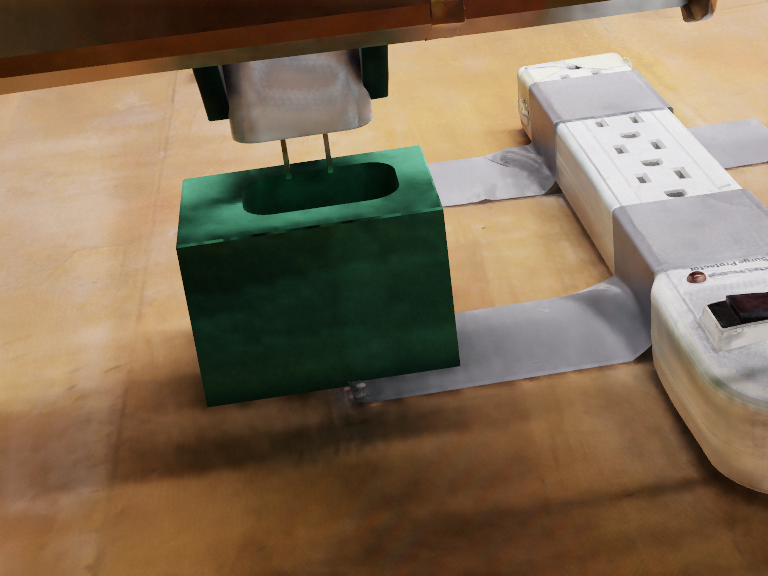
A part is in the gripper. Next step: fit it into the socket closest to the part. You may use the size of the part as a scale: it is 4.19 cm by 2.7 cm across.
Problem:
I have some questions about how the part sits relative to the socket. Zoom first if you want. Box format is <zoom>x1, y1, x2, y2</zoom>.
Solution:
<zoom>90, 10, 400, 320</zoom>
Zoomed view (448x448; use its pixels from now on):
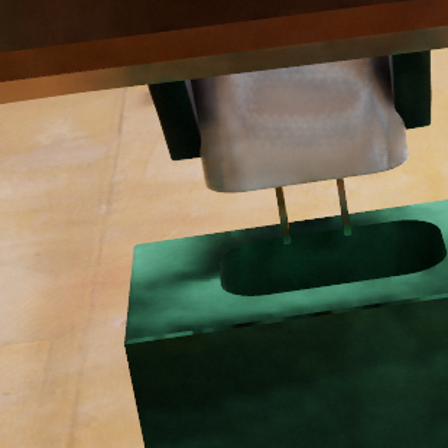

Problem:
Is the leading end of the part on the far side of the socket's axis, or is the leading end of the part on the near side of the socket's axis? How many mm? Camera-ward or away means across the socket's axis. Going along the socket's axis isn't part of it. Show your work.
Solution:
Lower end at (317, 237), socket at (332, 256)
Gap along the axis ≈ 1.0 mm
Pushed straight in, it lands at (318, 241)
Its miss has a component of 16.9 px to the far side
Scale that way ≈ 1.71 px/mm
Offset = 16.9 / 1.71 = 9.9 mm
Final answer: far side, 9.9 mm

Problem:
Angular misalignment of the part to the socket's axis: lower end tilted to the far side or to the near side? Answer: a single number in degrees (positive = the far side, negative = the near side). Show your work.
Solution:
If it were straight, the part would be seen about 70° from end-on
It's seen about 71° from end-on
Its top leans 71 - 70 = 1° to the far side, so its lower end points to the near side
Final answer: -1

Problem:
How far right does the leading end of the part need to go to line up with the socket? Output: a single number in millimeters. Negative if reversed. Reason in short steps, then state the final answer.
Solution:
Lower end at (317, 237), socket at (332, 256)
Gap along the axis ≈ 1.0 mm
Pushed straight in, it lands at (318, 241)
Its miss has a component of 11.8 px left
Scale that way ≈ 4.83 px/mm
Offset = 11.8 / 4.83 = 2.4 mm
Final answer: 2.4

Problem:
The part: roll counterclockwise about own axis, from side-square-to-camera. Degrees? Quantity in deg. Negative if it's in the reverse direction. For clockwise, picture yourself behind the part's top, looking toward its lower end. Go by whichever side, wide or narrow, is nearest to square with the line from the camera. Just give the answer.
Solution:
-1

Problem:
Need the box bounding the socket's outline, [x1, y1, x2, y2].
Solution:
[220, 220, 446, 295]

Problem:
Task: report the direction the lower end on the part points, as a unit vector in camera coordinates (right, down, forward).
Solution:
[0.12, 0.90, 0.41]

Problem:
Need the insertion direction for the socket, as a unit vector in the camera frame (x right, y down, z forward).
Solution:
[0.12, 0.90, 0.43]

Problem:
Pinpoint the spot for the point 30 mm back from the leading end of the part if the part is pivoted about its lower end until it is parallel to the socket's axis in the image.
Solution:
(296, 99)

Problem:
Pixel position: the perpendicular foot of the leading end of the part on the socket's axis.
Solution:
(331, 252)
